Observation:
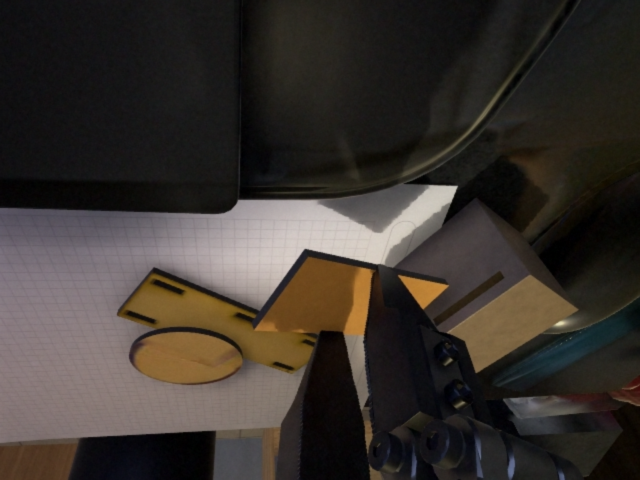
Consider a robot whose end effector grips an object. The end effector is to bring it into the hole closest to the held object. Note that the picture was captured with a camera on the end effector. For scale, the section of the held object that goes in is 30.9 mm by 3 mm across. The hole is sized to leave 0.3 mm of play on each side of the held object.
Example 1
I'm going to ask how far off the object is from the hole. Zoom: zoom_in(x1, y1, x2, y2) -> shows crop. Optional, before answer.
zoom_in(230, 30, 620, 420)
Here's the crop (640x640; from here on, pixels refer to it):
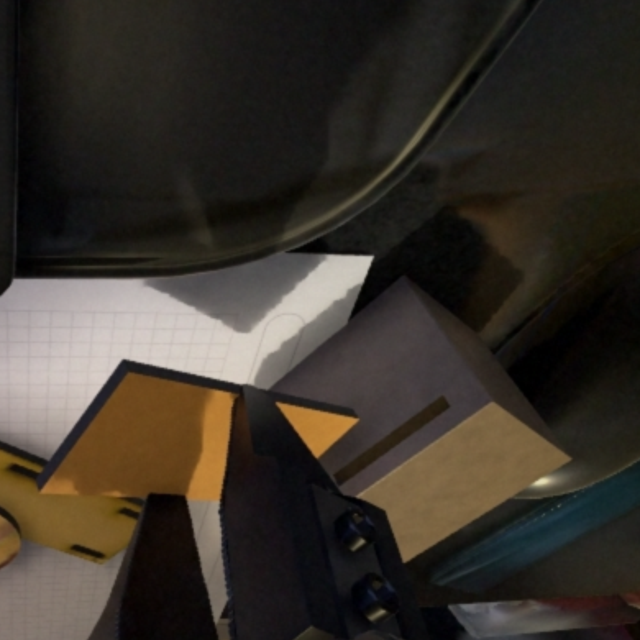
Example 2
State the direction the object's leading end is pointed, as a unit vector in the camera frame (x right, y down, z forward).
[0.78, 0.18, 0.60]
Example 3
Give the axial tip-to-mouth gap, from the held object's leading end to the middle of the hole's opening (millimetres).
12 mm
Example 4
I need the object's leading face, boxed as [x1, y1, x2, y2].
[266, 408, 359, 503]
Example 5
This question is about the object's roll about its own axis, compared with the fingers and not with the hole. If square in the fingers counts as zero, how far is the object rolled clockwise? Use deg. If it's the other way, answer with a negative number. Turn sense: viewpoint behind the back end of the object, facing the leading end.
-1
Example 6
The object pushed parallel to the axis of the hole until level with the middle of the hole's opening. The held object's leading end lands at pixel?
(343, 474)
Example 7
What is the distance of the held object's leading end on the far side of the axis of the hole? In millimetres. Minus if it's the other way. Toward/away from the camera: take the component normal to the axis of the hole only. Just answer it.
7
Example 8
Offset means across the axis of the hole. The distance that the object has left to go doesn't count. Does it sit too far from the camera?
Yes.
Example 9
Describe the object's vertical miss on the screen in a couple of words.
Too far down
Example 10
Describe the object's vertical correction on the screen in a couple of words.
Move it up
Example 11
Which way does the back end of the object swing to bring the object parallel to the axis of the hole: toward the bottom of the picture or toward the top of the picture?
up
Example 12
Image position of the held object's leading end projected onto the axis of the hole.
(356, 423)
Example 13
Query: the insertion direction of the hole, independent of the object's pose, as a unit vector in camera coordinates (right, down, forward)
[0.76, 0.41, 0.51]
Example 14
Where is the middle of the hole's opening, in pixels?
(388, 442)
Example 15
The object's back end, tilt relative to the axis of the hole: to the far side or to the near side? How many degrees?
near side, 7°
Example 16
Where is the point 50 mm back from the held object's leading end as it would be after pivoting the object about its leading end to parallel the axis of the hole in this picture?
(140, 371)
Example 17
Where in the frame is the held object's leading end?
(310, 457)
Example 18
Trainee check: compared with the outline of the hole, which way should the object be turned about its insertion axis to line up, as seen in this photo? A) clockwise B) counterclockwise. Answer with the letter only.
A
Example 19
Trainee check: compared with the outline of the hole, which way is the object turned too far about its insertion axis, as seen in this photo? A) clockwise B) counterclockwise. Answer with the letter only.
B
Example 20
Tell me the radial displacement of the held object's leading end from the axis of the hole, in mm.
13 mm
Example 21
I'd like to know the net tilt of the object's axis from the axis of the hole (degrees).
14°
